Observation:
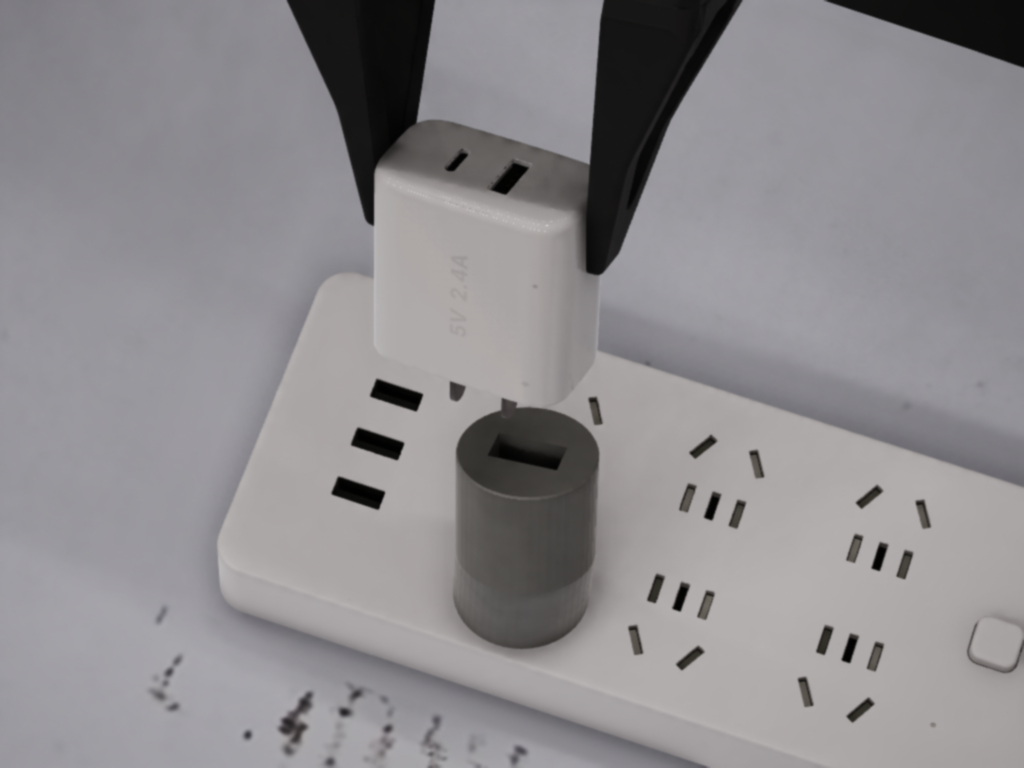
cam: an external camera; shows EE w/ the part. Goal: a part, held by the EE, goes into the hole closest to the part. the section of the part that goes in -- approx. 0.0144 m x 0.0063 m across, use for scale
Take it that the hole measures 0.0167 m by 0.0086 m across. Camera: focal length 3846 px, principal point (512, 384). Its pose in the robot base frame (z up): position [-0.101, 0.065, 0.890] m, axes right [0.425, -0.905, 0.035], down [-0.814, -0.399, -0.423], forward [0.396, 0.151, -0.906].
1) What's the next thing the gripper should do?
Twist the part 8.5° counterclockwise, as seen from its tail end. Shift the part 10 mm right and 2 mm to the far side. Then slide it straight in.

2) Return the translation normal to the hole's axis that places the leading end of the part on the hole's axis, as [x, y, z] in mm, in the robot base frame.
[6.0, -8.6, -0.7]

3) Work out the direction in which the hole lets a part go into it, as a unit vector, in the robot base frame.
[-0.39, -0.21, -0.90]

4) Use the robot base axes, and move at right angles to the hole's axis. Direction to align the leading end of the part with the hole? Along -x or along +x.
+x

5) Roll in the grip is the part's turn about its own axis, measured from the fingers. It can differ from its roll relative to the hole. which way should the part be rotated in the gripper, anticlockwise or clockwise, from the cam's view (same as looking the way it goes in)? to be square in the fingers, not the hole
anticlockwise

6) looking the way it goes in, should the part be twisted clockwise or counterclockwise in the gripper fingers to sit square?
counterclockwise

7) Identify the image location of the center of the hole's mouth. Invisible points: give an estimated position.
(527, 451)

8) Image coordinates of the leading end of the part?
(483, 407)

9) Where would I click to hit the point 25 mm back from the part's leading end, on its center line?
(485, 320)

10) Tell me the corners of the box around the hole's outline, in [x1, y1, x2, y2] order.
[487, 433, 567, 470]

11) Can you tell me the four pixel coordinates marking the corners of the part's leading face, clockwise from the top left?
(460, 391), (516, 410), (506, 422), (450, 404)

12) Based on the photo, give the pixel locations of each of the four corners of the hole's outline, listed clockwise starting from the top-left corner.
(498, 433), (567, 447), (556, 470), (487, 455)

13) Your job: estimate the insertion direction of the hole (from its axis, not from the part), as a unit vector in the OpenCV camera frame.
[-0.01, 0.78, 0.62]

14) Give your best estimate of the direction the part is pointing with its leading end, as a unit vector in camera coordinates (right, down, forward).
[-0.02, 0.78, 0.62]

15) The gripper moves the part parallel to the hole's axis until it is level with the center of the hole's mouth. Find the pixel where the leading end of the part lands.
(482, 456)
